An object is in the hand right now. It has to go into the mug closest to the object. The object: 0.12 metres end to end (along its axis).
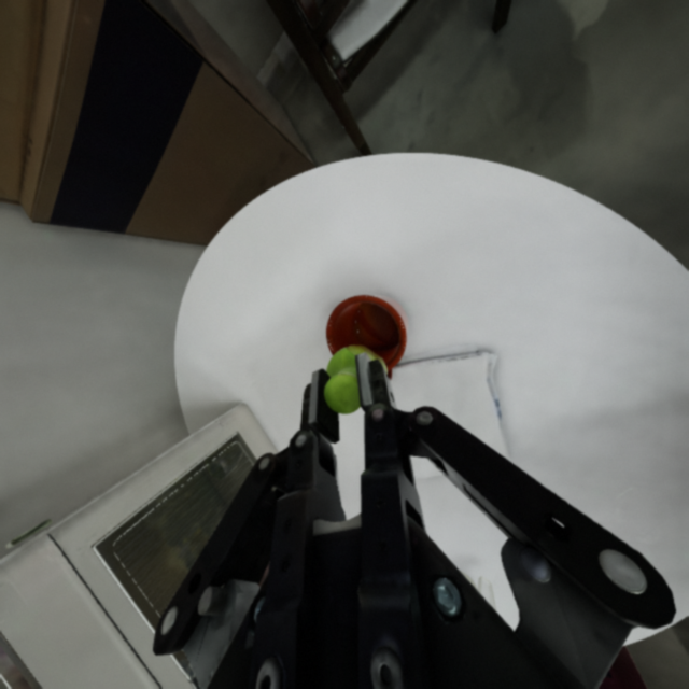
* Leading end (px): (367, 360)
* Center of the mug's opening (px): (363, 338)
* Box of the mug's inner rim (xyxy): [329, 299, 402, 373]
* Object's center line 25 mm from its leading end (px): (364, 364)
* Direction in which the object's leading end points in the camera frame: [0.21, -0.07, 0.98]
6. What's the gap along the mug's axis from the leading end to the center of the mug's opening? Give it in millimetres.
Can't tell exactly from this far: probably 3 to 29 mm. A closer look would help.
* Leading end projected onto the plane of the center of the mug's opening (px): (370, 356)
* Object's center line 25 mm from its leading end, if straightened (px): (359, 369)
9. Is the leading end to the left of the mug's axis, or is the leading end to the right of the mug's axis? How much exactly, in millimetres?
Right, 9.3 mm
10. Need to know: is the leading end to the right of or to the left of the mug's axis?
Right
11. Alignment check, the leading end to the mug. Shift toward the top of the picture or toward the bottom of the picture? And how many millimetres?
Up, 19.6 mm
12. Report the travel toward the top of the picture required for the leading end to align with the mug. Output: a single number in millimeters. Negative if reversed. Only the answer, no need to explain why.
19.6
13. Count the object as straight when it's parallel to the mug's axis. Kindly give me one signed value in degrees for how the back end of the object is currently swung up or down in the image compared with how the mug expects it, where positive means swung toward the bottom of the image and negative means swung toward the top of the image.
-12.6°
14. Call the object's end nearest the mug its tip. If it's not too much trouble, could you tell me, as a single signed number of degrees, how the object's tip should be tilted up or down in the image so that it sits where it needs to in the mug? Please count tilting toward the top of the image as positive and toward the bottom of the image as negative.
+12.6°
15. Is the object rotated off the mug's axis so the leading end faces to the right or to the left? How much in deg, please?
Left, 9.0°
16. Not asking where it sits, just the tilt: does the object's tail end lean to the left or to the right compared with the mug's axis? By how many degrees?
Right, 9.0°
